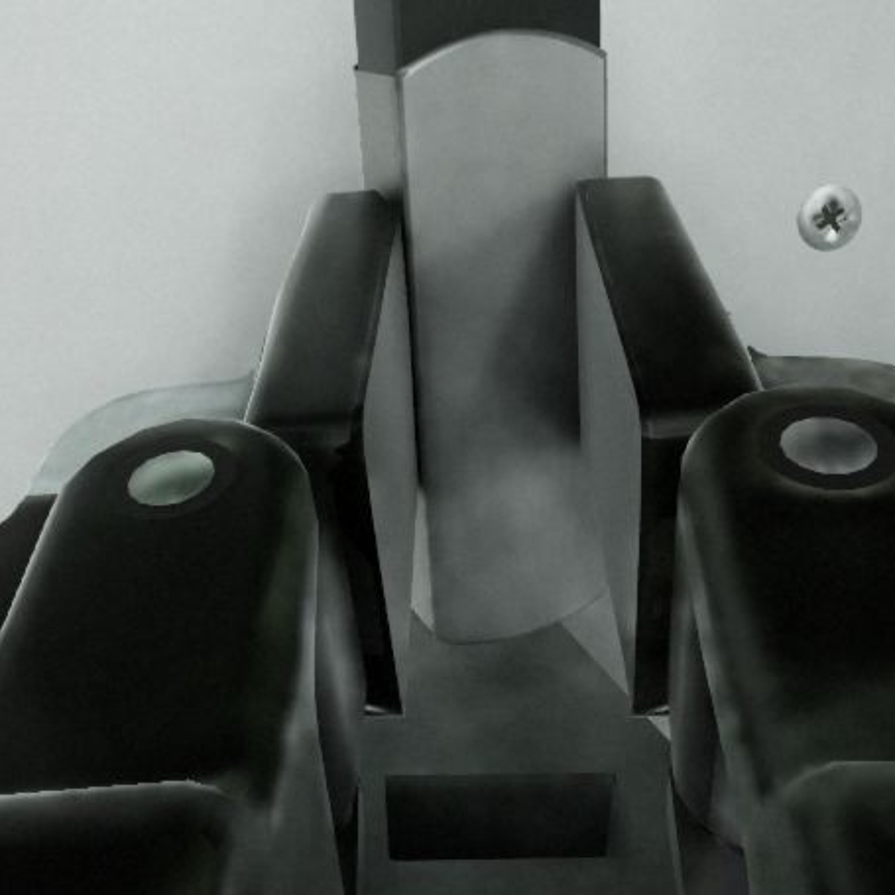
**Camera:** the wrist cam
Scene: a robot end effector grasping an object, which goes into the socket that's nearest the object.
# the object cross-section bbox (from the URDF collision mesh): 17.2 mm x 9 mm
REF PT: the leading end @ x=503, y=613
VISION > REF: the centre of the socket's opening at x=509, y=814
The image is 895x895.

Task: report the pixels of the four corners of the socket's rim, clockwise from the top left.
x=384, y=775, x=614, y=772, x=645, y=856, x=389, y=861
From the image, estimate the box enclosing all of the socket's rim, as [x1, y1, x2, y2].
[384, 772, 645, 861]
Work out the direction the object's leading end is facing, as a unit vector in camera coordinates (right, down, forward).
[0.06, 0.93, 0.36]
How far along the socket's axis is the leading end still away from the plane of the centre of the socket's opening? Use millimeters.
4.9 mm
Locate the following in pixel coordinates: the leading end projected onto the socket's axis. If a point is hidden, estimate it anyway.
x=512, y=756
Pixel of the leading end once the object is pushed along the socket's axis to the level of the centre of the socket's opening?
x=500, y=661
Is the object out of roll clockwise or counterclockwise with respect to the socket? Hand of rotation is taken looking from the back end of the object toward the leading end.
Counterclockwise
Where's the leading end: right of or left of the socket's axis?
Left
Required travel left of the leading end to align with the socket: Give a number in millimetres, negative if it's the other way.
-1.5
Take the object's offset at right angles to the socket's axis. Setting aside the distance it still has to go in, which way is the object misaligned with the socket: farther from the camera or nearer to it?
Farther
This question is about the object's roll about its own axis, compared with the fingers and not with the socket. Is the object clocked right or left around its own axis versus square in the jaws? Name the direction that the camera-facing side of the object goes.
Right
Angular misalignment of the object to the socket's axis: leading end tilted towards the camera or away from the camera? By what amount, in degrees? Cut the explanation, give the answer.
4 degrees away
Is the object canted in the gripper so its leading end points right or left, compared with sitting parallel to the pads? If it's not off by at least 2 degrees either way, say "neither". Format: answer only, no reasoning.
neither
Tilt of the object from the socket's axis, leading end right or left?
Right
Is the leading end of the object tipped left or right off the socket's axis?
Right
